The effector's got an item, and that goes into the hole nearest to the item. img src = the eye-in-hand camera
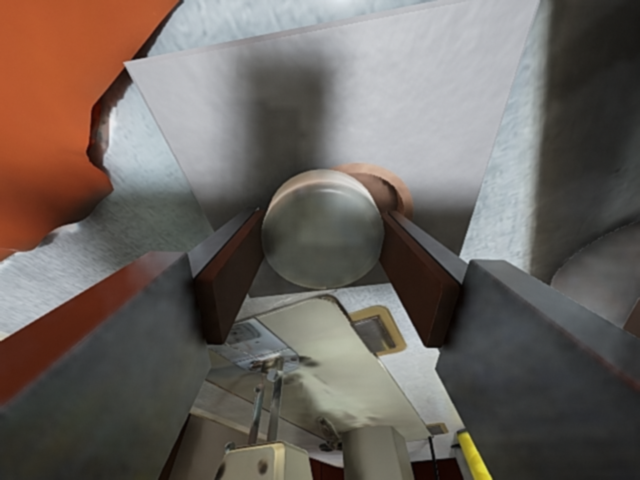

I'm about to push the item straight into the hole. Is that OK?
No. Swing the item's rear end 5° to the far side, pivoting on its leading end. Move the item 11.6 mm right and 5.2 mm to the far side. Then slide it straight in.
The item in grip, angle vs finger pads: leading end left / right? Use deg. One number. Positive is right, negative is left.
-1
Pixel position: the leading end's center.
(322, 222)
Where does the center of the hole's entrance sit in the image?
(351, 222)
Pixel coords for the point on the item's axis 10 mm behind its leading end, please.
(322, 235)
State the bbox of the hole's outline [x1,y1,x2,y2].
[299, 172, 404, 260]
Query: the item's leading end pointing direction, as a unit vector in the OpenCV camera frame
[-0.02, -0.55, 0.83]
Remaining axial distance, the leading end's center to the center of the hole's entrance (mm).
4.2 mm
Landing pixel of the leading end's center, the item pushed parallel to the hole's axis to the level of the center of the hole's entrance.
(321, 216)
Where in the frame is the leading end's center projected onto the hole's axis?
(352, 228)
